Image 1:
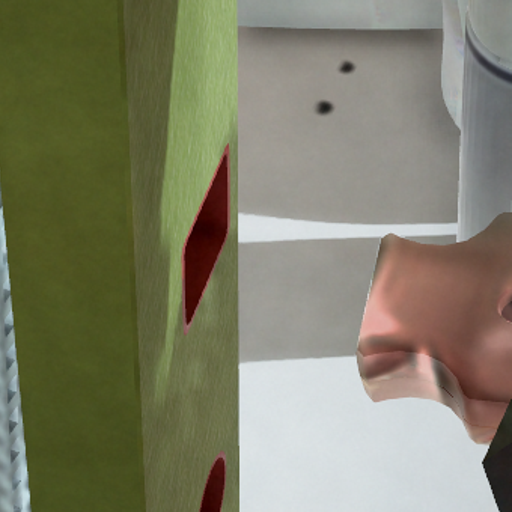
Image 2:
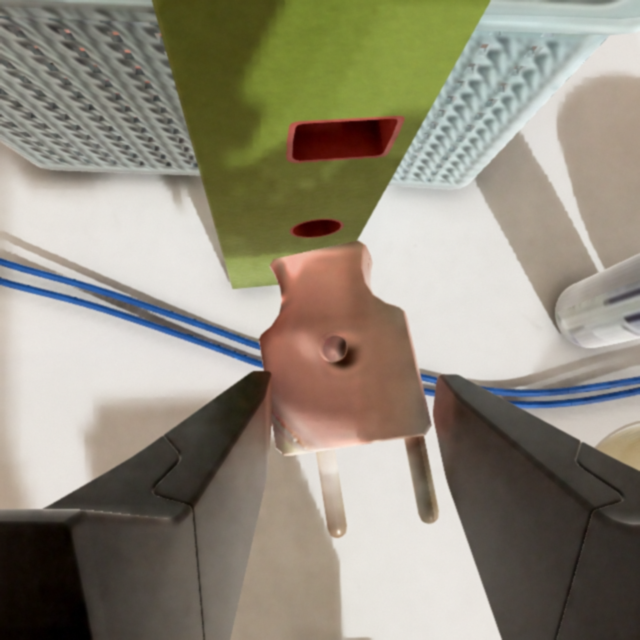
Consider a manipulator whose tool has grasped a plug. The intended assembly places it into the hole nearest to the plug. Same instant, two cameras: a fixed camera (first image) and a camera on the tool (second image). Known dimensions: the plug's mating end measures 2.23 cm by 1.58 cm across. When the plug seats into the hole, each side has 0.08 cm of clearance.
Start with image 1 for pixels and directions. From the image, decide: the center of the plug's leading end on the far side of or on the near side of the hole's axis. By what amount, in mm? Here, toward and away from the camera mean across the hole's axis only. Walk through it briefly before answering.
Image 1: leading end at [371, 317], hole at [206, 240]
Image 2: leading end at [321, 258], hole at [342, 141]
Let g be the gap along the axis, d the offset away from image 1's camera, and s the offset downward in image 1
s ≈ 6.8 mm
In image 1 it looks 26.0 mm out along the axis: 0.98 g + 0.21 d = 26.0
In image 2 it looks -8.4 mm across the axis (right is positive): 0.55 d - 0.83 s = -8.4
Solving: g = 27.6 mm, d = -5.0 mm
Final answer: Near side, 5.0 mm
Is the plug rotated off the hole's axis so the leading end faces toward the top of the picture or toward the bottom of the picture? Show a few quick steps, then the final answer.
Leading end at [371, 317]
20 mm back along its center line: [506, 329]
If it were straight, that would be at [506, 342]
The difference has a component of 12.9 px toward the top of the picture
At about 6.88 px/mm, that's 12.9 / 6.88 = 1.9 mm
Its rear end leans asin(1.9 / 20) = 5° that way, so its leading end points toward the bottom of the picture
Final answer: Down
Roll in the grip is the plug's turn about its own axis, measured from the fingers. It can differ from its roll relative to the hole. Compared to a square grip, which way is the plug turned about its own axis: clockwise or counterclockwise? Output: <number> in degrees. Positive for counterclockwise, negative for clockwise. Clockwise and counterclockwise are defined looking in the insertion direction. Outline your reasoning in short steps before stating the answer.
Across its leading end, its midline runs from [357, 382] to [385, 253]
Square in the fingers, that would run from [355, 371] to [387, 264]
So it's rolled about 14° counterclockwise
Final answer: 14
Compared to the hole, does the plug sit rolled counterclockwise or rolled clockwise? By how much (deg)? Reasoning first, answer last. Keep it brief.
Across its leading end, its midline runs from [357, 382] to [385, 253]
Matched to the hole, that would run from [354, 368] to [387, 267]
So it's rolled about 18° counterclockwise
Final answer: Counterclockwise, 18°
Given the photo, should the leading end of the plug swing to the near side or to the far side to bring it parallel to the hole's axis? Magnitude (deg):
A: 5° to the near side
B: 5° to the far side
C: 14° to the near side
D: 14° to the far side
A
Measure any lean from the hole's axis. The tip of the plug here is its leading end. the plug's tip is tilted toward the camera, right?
no
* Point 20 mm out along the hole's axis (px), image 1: [334, 263]
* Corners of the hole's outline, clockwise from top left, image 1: [227, 148], [227, 231], [185, 332], [183, 249]
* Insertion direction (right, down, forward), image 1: [-0.94, -0.18, 0.28]
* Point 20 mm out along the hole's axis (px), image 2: [353, 221]
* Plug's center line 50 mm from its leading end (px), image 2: [356, 483]
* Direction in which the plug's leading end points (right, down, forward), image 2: [-0.14, -0.95, 0.27]
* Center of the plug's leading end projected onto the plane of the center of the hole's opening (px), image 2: [307, 146]
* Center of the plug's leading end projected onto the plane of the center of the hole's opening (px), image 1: [191, 282]
